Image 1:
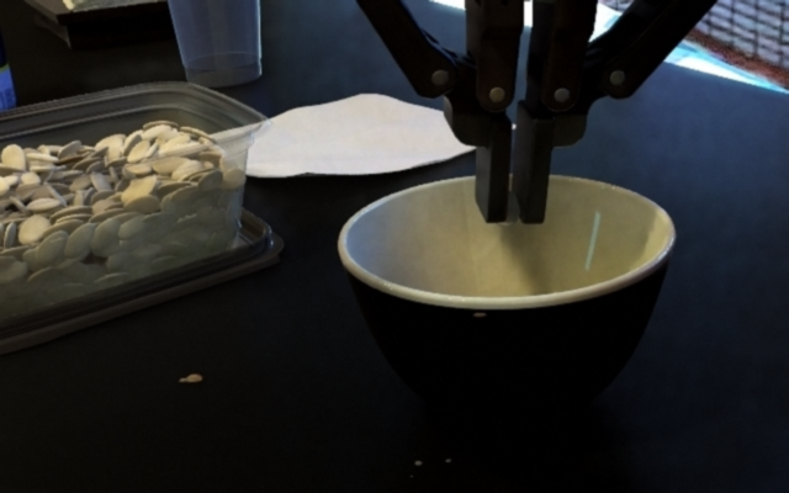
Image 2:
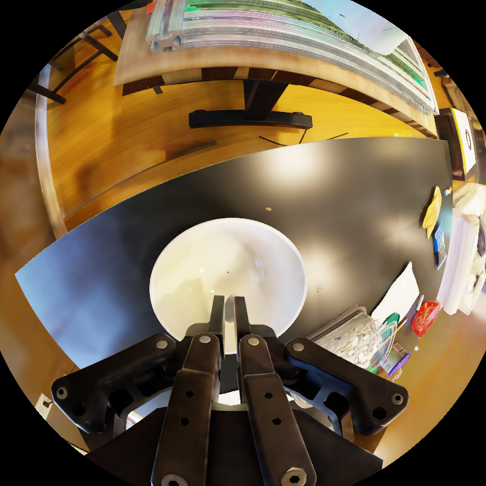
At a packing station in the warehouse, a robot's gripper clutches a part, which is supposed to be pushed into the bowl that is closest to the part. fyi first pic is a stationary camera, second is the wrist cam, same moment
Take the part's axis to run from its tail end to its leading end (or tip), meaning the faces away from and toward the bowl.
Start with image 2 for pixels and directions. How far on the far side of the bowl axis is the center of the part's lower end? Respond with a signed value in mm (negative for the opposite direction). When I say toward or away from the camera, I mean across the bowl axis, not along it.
1
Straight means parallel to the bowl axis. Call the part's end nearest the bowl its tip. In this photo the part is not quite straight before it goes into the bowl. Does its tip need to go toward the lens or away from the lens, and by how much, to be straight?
Toward the lens, 16°
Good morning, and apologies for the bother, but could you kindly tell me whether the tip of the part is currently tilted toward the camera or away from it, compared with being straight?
Away
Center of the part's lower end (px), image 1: x=504, y=211
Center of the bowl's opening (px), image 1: x=503, y=227
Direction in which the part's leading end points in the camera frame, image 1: [0.02, 0.78, 0.62]
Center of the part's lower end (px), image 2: x=231, y=308
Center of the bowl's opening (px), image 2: x=231, y=302
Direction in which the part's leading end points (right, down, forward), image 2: [-0.15, -0.01, 0.99]
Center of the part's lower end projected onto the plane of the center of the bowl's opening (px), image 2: x=230, y=303
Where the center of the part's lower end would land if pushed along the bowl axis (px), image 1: x=504, y=226
